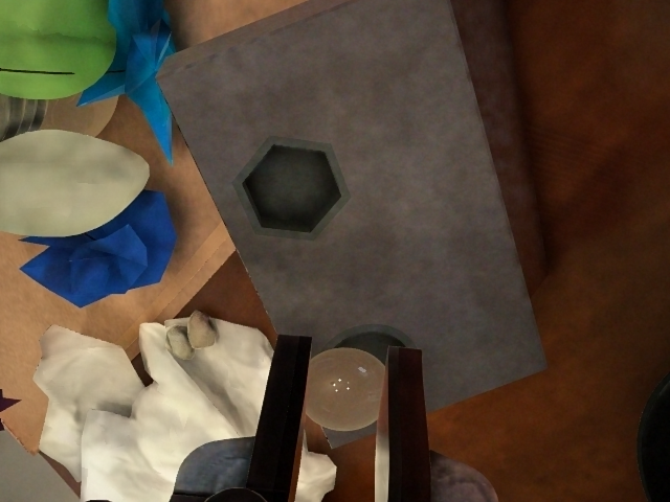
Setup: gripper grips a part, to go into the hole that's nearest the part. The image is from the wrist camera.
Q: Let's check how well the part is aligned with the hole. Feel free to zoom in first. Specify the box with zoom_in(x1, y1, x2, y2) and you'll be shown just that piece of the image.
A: zoom_in(170, 130, 460, 420)
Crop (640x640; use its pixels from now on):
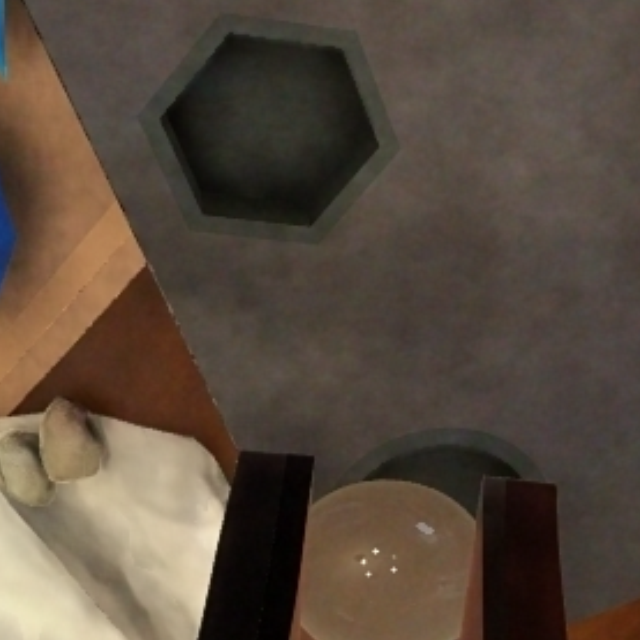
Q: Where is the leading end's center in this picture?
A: (387, 542)
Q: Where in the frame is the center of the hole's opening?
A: (436, 528)
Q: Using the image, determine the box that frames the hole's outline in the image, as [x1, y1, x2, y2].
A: [337, 444, 533, 608]
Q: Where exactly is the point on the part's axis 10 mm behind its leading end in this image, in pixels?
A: (383, 616)
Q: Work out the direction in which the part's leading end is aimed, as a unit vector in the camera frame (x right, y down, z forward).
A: [0.05, -0.51, 0.86]
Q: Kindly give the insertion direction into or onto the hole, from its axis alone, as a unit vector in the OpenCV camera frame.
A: [-0.13, -0.42, 0.90]
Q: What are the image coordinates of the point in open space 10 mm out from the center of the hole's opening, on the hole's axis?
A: (452, 583)
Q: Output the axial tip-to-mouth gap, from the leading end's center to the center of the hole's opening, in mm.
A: 16.5 mm
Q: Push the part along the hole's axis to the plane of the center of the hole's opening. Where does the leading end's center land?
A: (365, 452)
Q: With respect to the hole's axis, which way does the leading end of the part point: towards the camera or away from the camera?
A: Towards
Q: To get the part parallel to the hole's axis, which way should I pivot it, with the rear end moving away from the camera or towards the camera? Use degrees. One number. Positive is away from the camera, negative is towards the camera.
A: -3
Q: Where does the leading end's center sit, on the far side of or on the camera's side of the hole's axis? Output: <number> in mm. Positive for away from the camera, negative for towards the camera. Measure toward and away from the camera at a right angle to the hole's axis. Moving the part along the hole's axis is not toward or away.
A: -11.8
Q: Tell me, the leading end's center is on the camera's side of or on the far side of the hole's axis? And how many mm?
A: Camera's side, 11.8 mm
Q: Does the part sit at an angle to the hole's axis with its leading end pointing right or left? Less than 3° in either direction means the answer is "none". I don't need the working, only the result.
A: Right
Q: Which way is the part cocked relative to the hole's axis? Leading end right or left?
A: Right
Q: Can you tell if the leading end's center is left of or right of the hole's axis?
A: Left
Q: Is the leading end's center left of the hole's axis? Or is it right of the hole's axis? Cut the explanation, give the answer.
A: Left
